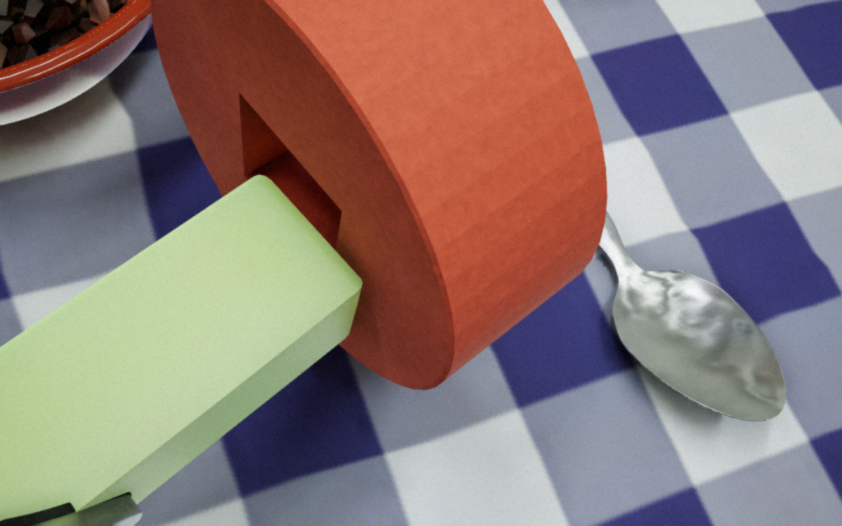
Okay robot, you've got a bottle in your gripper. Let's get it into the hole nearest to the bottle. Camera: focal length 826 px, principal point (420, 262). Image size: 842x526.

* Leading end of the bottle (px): (314, 254)
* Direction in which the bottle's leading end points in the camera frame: [0.73, -0.58, 0.36]
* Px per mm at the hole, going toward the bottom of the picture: 4.8
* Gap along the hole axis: 1.1 mm
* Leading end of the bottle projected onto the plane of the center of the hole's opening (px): (318, 251)
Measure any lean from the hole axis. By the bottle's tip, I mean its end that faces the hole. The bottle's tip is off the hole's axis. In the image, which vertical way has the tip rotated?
Up
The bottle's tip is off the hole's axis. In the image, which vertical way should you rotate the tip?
Down
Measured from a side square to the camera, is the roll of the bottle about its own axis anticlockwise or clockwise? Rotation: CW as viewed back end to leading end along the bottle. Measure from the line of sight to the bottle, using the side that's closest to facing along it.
Anticlockwise
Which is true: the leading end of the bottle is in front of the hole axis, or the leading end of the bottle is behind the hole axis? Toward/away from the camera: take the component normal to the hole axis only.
Behind
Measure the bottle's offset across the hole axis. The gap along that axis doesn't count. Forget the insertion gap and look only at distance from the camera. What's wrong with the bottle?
Too far from the camera.
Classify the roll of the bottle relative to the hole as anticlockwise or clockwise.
Clockwise
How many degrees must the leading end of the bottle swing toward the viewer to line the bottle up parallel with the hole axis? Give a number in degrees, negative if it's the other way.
-1
